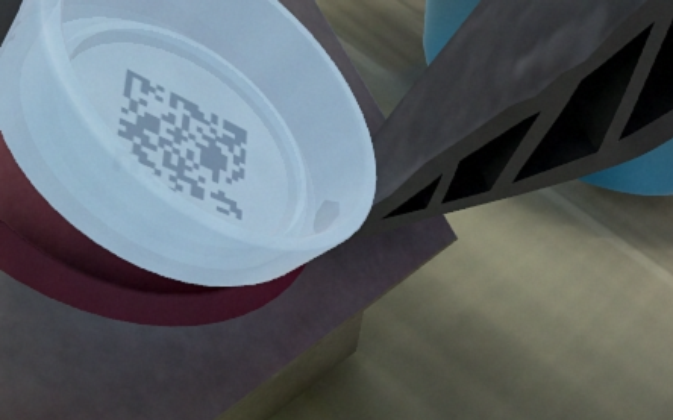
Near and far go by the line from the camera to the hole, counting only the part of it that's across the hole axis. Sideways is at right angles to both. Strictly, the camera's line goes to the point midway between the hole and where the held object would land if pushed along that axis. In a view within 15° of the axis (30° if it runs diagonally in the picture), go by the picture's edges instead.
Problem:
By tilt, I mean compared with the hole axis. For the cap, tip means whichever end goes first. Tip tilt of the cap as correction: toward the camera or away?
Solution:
As correction, the tip should be tilted 8° away from the camera.
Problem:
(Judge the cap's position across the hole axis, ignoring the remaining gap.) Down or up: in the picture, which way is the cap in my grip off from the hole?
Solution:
down
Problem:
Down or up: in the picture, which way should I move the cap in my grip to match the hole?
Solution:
up
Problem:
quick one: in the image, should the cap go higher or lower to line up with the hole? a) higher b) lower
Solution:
a
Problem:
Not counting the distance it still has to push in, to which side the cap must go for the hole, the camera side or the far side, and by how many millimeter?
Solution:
To the far side, 4 mm.
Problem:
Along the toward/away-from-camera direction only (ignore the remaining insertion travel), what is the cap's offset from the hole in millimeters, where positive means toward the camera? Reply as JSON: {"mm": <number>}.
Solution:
{"mm": 4}
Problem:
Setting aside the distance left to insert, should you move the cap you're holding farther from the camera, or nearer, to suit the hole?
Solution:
Farther
